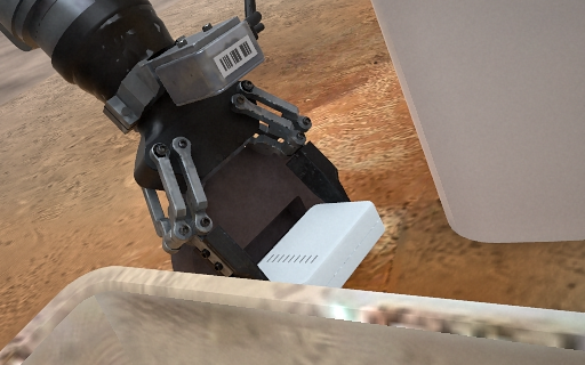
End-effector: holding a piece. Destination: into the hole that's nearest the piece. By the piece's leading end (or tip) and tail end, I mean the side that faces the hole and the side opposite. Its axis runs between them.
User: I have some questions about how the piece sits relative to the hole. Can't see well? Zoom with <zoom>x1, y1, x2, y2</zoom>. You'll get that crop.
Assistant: <zoom>150, 135, 380, 365</zoom>
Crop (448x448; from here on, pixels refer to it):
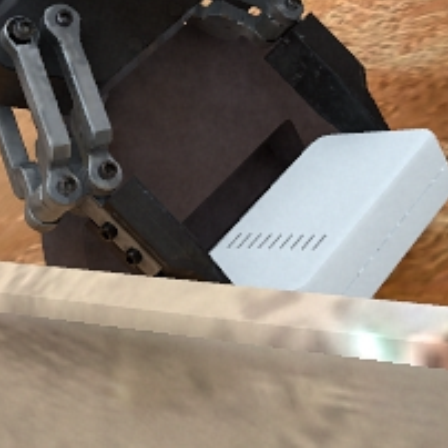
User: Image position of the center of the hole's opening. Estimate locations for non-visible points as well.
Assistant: (238, 208)
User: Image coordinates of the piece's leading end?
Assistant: (265, 231)
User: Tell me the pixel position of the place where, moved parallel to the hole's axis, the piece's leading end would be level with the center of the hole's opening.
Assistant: (216, 231)
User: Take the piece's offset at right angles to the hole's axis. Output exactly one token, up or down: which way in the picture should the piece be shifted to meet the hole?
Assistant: up
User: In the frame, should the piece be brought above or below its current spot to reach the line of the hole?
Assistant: Above
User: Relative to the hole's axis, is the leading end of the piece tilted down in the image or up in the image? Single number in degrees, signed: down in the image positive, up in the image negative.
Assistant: -1
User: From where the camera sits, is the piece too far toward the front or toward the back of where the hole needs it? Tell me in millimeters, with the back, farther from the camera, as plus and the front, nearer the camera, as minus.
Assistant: -10.4 mm
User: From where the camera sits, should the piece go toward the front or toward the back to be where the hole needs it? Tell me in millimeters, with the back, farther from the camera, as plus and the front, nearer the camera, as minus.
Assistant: +10.4 mm
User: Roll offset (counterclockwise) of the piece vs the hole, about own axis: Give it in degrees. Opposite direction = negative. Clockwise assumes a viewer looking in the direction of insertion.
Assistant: 1
